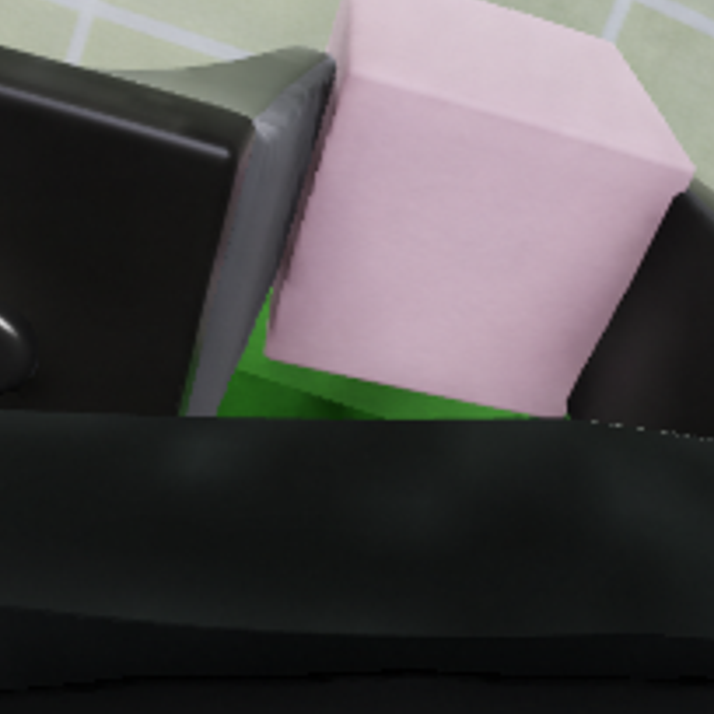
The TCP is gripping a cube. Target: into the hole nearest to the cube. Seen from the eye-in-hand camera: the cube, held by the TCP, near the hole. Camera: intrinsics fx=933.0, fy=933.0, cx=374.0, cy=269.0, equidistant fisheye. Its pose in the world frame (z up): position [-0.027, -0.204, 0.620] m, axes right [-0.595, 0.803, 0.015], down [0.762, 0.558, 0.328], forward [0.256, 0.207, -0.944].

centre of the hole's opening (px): (316, 456)
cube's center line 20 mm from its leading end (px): (464, 164)
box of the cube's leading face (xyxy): [261, 198, 562, 424]

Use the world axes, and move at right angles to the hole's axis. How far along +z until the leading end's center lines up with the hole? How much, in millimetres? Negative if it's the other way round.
-3.4

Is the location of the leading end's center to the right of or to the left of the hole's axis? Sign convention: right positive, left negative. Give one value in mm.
+3.6

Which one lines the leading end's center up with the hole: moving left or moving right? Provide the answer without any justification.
left

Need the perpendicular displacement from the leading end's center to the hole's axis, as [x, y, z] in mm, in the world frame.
[0.8, -3.0, -3.4]

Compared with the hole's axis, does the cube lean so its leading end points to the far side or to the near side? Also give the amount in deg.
15 degrees to the far side
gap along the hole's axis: 27.0 mm
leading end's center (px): (410, 301)

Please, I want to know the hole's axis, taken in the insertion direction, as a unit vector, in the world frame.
[0.96, 0.27, 0.00]
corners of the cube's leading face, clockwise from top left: (282, 198), (520, 256), (562, 424), (261, 362)

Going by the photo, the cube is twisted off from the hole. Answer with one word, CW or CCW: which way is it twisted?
CCW

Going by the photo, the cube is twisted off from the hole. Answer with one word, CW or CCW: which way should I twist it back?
CW
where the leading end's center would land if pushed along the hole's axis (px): (336, 475)

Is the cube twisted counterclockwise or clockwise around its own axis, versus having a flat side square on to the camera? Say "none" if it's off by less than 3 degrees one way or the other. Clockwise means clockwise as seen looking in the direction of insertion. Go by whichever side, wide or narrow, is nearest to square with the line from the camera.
counterclockwise
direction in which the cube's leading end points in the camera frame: [-0.28, 0.79, 0.54]
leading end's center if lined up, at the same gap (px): (386, 284)

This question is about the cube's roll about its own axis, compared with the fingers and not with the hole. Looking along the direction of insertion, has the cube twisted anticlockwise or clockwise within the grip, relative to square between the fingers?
anticlockwise

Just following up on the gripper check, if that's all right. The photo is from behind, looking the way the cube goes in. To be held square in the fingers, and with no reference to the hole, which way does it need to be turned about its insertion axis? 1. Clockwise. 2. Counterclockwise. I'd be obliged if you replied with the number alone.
1
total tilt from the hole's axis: 15 degrees
